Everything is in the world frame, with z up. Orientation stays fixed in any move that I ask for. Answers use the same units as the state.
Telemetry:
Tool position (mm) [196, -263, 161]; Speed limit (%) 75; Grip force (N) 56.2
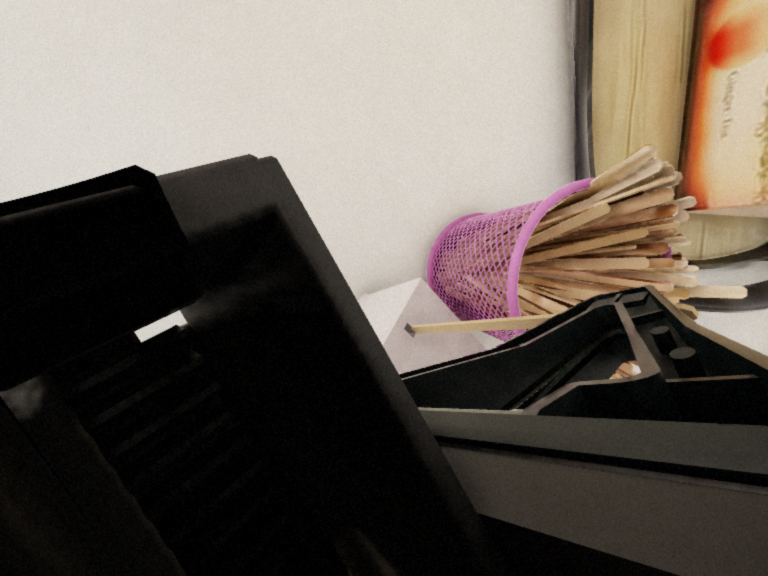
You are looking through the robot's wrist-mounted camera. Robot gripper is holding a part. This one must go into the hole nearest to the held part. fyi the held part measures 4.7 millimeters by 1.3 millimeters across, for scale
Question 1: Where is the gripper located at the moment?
[196, -263, 161]
